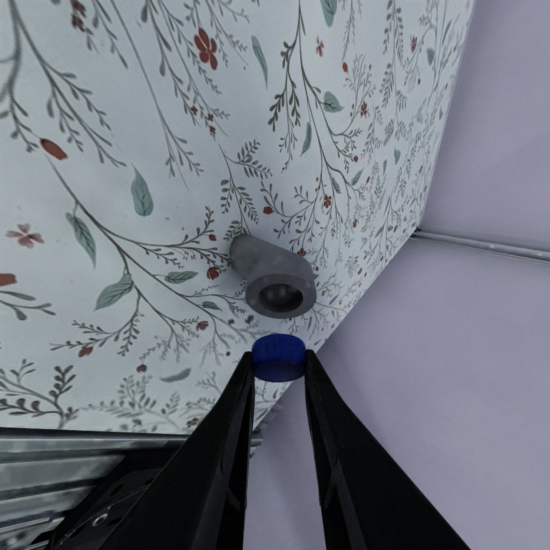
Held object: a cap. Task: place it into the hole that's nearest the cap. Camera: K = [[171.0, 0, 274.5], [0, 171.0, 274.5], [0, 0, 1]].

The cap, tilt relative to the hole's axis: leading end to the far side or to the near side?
Far side
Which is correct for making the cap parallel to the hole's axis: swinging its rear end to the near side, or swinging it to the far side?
Far side
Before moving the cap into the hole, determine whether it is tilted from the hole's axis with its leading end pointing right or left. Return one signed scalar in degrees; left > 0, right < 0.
+4
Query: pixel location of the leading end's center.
(278, 348)
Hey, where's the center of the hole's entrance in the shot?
(280, 299)
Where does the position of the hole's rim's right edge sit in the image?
(302, 300)
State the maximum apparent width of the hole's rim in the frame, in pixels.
45 px
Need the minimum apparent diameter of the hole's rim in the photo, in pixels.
29 px
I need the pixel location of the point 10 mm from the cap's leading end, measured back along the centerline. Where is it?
(279, 367)
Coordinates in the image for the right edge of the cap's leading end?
(305, 348)
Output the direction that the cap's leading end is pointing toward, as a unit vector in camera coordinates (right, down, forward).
[-0.01, -0.63, 0.78]
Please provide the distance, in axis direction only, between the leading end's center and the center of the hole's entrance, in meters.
0.035 m
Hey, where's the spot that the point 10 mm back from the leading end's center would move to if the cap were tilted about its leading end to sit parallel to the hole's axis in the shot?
(278, 367)
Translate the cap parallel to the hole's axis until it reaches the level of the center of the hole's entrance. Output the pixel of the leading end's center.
(280, 299)
